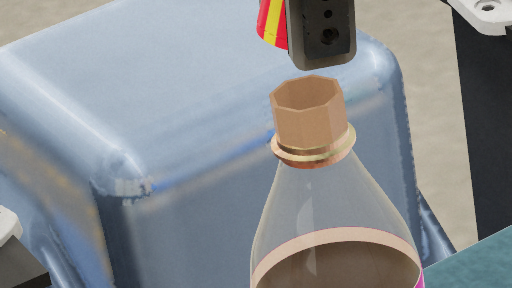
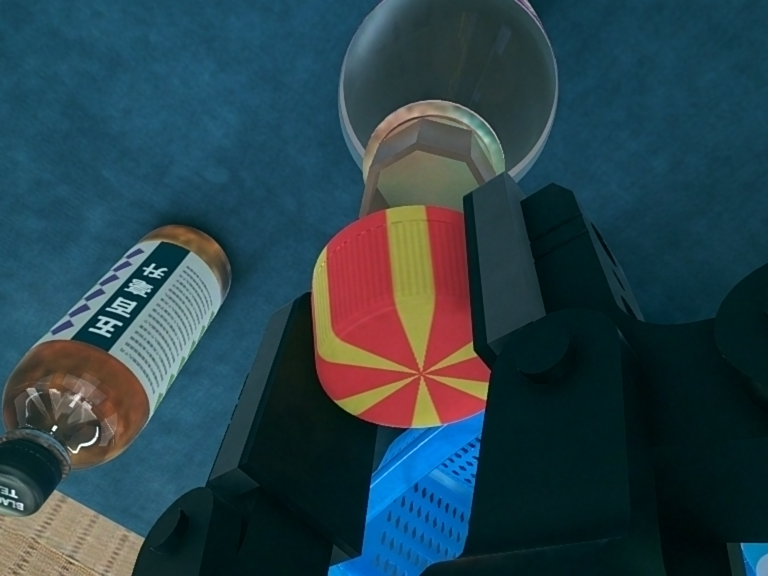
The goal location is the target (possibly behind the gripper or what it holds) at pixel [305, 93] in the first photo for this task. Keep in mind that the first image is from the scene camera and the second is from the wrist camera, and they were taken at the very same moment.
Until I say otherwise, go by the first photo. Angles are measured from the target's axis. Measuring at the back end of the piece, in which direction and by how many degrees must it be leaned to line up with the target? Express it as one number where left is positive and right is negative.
+15°
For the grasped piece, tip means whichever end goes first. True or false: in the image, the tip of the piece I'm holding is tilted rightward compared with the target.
False
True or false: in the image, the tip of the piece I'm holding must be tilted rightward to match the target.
True
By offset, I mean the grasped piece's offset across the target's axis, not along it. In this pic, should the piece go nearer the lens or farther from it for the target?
Farther
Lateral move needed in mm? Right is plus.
-2.0 mm
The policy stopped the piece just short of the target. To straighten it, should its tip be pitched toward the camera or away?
Its tip should be pitched away from the camera.
